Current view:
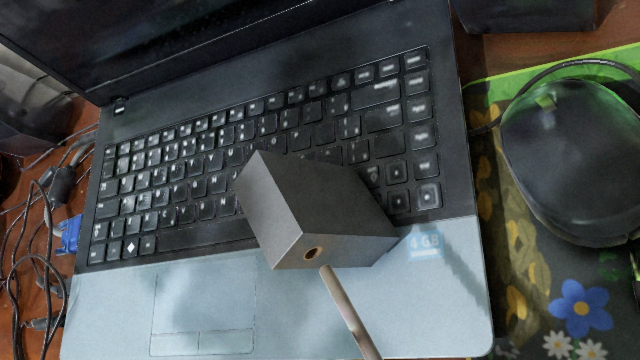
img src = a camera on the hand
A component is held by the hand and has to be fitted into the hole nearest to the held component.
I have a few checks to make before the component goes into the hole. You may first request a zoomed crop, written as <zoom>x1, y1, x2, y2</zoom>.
<zoom>240, 210, 370, 340</zoom>
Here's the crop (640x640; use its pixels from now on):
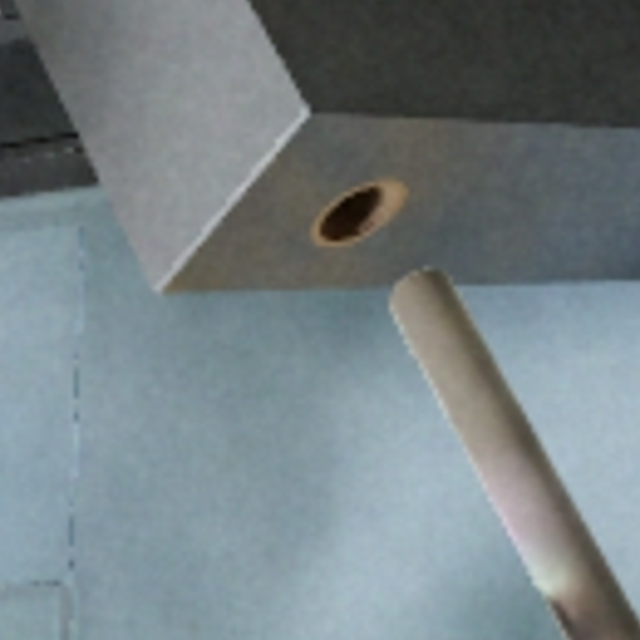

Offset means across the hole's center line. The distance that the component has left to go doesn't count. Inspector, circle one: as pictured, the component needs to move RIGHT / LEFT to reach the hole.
Left

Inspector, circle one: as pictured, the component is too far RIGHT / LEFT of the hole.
Right

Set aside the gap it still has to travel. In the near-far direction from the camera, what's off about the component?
It's too near the camera.
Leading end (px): (414,282)
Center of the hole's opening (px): (359,213)
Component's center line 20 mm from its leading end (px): (511,460)
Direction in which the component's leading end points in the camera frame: [-0.43, -0.70, 0.56]
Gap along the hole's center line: 11 mm
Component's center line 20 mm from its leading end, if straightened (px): (513,460)
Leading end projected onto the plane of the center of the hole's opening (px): (362,188)
